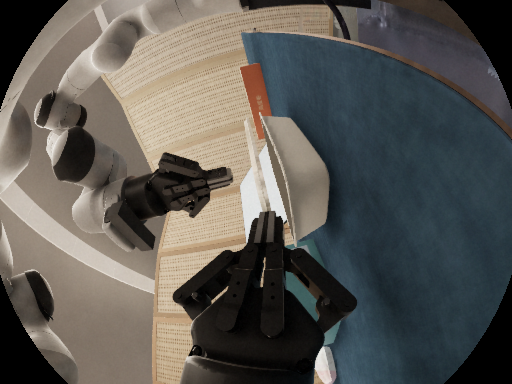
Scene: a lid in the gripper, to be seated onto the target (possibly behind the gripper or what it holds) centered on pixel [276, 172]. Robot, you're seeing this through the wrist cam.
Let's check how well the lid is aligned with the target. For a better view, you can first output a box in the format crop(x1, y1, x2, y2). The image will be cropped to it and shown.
crop(150, 60, 400, 310)
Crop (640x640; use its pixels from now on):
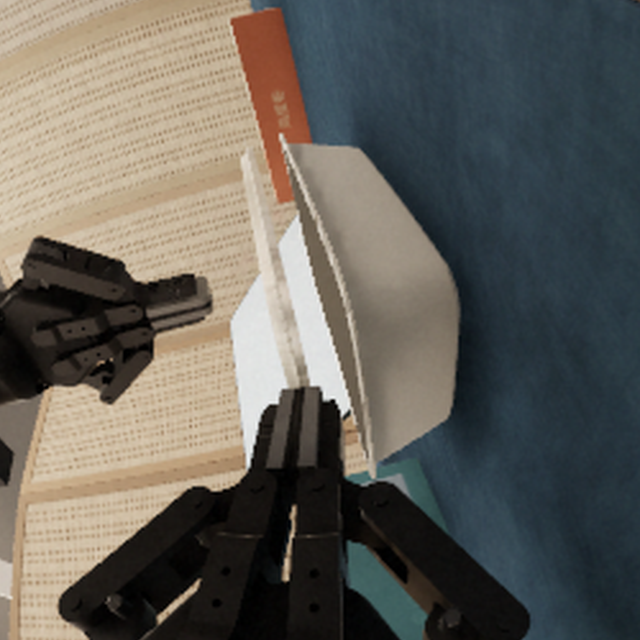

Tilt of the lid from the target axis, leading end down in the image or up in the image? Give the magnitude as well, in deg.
Down, 1°

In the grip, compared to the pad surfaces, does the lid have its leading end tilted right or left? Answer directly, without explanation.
Right
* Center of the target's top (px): (323, 288)
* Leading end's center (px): (288, 297)
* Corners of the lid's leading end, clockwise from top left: (248, 132), (294, 311), (337, 507), (286, 291)
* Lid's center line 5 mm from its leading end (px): (279, 299)
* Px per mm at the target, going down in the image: 1.9
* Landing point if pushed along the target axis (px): (322, 288)
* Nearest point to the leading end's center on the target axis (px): (288, 296)
